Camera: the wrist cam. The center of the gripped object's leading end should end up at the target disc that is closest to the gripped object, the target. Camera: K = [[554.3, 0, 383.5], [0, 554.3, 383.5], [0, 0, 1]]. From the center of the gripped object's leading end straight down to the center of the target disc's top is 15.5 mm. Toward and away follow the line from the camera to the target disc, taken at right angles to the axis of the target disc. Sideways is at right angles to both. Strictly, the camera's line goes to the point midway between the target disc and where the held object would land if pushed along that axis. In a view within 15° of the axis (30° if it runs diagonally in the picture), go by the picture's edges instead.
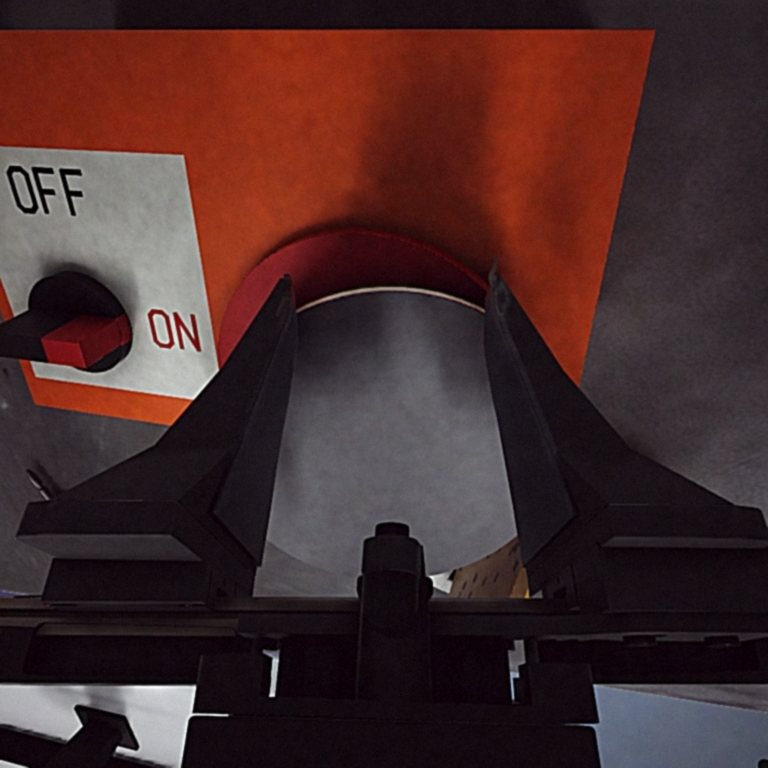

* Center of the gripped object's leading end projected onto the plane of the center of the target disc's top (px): [399, 421]
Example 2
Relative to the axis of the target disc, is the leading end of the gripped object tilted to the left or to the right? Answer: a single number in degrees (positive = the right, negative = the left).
-12.0
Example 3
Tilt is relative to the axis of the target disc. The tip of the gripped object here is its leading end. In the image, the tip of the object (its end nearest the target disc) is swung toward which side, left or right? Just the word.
left
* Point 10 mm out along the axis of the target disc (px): [357, 408]
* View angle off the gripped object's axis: 35.5°
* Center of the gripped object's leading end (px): [389, 447]
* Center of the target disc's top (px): [365, 393]
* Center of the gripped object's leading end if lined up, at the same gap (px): [353, 417]
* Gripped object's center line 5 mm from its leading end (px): [389, 456]
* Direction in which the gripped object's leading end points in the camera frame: [0.00, -0.48, 0.87]
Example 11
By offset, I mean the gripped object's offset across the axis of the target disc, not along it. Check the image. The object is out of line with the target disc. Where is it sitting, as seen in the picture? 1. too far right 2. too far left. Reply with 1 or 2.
1
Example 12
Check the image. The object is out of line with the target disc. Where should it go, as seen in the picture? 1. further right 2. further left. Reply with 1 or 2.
2
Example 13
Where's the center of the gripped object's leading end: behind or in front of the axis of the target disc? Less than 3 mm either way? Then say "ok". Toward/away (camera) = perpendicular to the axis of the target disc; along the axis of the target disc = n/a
Behind
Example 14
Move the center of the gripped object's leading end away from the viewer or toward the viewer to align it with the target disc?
Toward
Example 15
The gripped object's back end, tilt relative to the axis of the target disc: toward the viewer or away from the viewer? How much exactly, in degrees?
Toward, 5.9°
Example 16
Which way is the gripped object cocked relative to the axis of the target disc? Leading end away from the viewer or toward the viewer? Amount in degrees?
Away, 5.9°
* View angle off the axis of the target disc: 34.6°
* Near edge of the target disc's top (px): [425, 248]
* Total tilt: 13.4°
